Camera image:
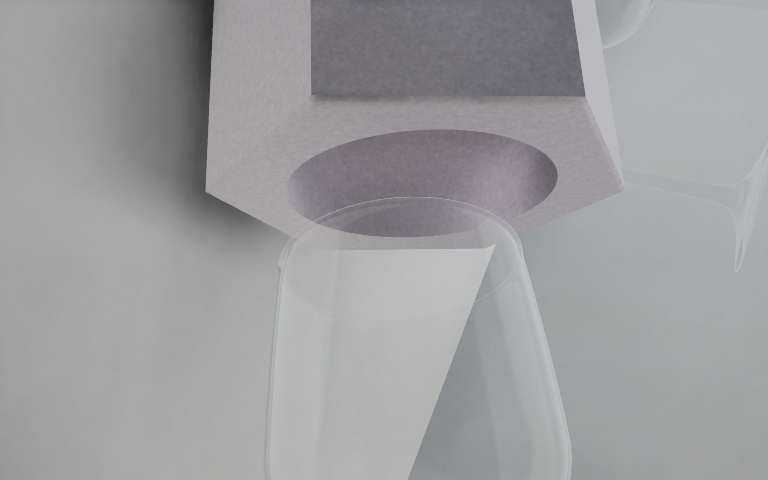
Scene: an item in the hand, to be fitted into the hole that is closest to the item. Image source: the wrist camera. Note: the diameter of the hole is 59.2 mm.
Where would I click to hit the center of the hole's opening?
[420, 192]
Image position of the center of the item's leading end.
[400, 266]
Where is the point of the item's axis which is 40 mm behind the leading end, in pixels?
[413, 443]
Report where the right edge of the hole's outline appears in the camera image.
[555, 185]
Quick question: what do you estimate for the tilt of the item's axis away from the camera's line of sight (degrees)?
59.7°
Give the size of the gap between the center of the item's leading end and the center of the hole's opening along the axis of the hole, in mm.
14.5 mm
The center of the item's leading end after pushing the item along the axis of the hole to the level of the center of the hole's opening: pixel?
[397, 206]
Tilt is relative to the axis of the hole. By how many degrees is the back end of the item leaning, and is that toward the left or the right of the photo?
1.5°, toward the right.
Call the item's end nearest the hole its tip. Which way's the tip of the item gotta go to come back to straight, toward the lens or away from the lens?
Toward
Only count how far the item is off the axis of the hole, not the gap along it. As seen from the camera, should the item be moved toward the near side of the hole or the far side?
near
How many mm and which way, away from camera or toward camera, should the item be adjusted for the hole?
7.2 mm toward the camera.
